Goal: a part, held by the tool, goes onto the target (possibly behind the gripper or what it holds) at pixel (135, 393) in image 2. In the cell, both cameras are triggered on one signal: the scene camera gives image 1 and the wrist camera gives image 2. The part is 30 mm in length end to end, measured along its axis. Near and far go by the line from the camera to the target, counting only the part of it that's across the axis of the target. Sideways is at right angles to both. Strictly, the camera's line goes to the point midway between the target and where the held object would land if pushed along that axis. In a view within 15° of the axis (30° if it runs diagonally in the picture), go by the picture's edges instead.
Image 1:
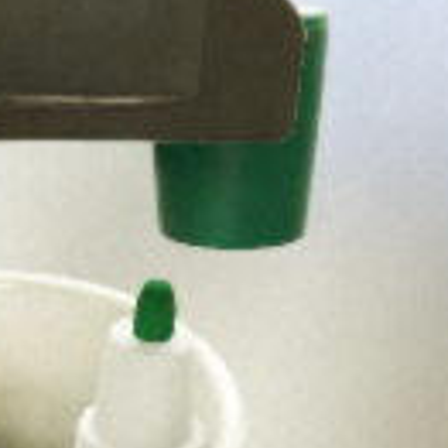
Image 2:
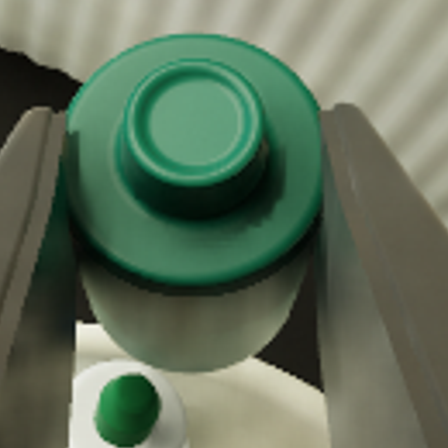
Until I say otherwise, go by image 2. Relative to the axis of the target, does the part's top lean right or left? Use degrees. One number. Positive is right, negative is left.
-11

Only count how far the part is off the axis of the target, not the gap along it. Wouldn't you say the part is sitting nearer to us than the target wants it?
No

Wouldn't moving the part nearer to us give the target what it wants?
Yes
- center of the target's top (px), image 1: [157, 282]
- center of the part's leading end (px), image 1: [230, 233]
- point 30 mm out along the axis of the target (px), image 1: [154, 30]
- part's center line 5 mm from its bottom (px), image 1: [232, 190]
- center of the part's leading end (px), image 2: [192, 274]
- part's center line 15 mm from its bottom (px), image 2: [190, 201]
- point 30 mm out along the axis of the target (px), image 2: [199, 289]
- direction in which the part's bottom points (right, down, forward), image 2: [0.00, 0.42, 0.91]
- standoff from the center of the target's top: 7.1 mm
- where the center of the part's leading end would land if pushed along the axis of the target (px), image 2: [177, 299]
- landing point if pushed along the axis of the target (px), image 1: [229, 288]

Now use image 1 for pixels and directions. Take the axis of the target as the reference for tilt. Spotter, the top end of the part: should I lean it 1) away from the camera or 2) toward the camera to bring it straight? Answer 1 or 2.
2
